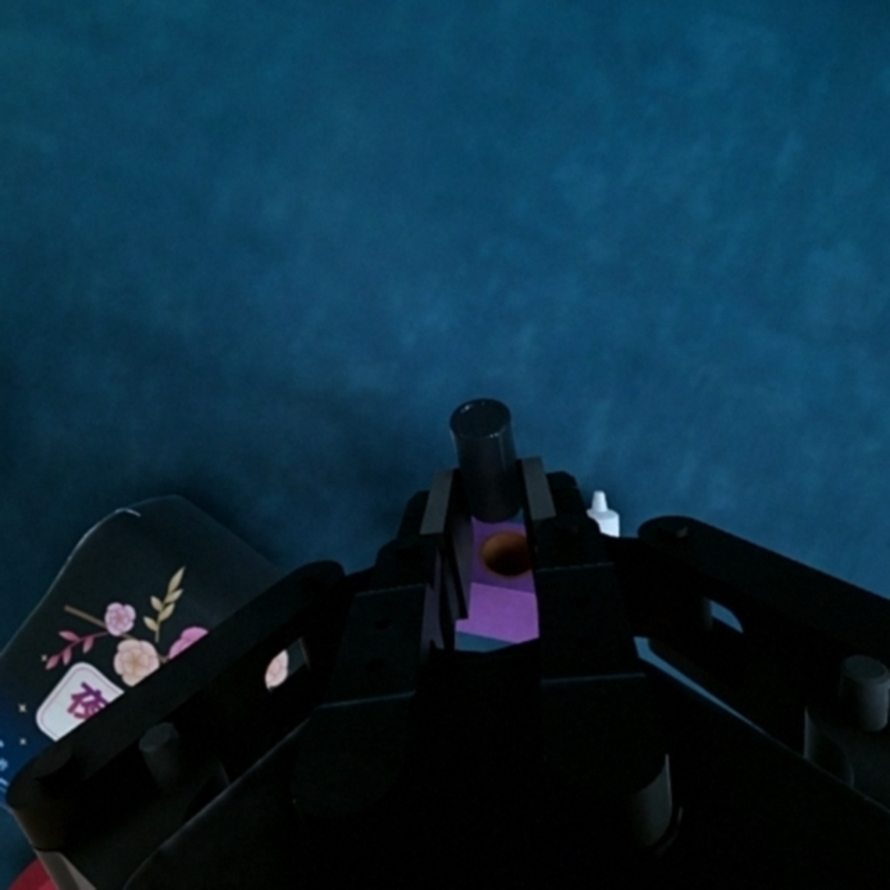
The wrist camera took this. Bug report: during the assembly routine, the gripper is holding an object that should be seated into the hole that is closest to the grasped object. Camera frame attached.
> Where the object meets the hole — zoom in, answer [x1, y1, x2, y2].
[410, 360, 700, 650]
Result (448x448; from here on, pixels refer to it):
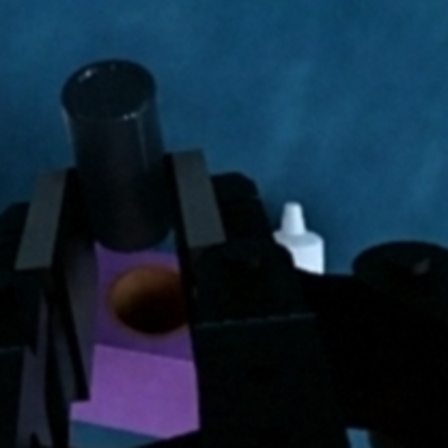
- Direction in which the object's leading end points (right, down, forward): [0.17, 0.72, 0.67]
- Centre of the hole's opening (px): (153, 299)

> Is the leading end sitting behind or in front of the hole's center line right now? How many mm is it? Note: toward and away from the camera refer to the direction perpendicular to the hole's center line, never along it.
Behind, 2 mm

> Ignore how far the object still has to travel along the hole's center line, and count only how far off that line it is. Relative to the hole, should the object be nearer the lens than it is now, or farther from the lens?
Nearer
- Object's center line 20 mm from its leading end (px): (117, 140)

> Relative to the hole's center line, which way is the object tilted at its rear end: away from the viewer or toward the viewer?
Toward

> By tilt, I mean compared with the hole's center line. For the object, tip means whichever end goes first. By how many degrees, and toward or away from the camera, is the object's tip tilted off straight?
4 degrees, away from the camera.

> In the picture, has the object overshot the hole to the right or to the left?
It has overshot to the left.

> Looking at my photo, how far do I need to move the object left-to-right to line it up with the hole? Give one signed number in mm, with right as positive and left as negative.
+4 mm
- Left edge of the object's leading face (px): (88, 223)

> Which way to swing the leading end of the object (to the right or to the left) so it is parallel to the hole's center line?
Left
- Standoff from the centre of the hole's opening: 19 mm
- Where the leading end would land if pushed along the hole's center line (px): (132, 291)
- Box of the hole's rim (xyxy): [111, 268, 196, 334]
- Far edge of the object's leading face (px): (131, 188)
